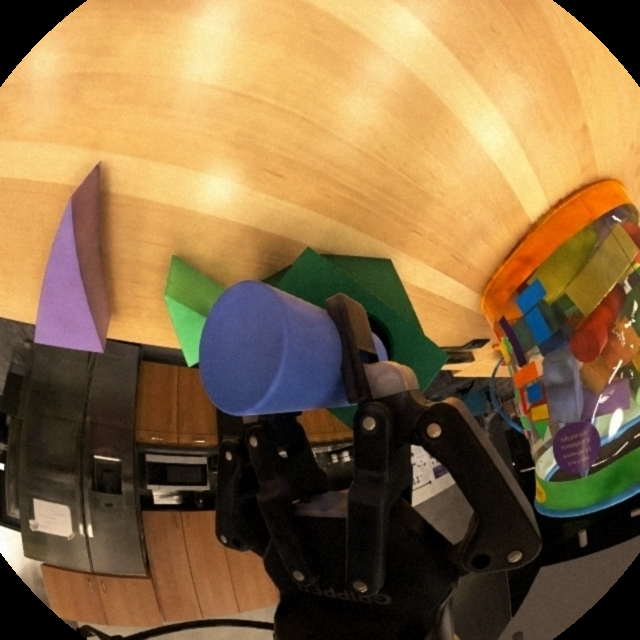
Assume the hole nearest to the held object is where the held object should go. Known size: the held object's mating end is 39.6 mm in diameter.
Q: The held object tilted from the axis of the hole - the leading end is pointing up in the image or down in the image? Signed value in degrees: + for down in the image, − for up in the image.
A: 6

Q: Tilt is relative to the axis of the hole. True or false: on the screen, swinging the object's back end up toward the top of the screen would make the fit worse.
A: True

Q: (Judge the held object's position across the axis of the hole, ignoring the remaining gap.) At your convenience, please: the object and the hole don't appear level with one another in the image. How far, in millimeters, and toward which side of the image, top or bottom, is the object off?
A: Toward the bottom, 8 mm

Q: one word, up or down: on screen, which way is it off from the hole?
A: down

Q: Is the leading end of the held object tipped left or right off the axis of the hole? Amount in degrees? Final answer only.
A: right, 25°

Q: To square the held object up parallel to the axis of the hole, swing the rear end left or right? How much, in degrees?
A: right, 25°

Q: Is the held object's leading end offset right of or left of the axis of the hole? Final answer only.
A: left

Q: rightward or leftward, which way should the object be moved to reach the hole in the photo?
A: rightward
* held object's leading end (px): x=351, y=365
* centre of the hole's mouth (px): x=354, y=350
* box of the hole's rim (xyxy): [313, 309, 394, 391]
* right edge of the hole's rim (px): x=395, y=349
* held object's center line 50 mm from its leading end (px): x=288, y=353
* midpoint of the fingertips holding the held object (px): x=303, y=318
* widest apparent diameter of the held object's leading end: 78 px
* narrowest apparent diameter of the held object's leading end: 69 px
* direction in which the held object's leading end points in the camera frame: [0.54, 0.22, 0.81]
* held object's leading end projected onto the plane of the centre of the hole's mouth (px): x=352, y=364
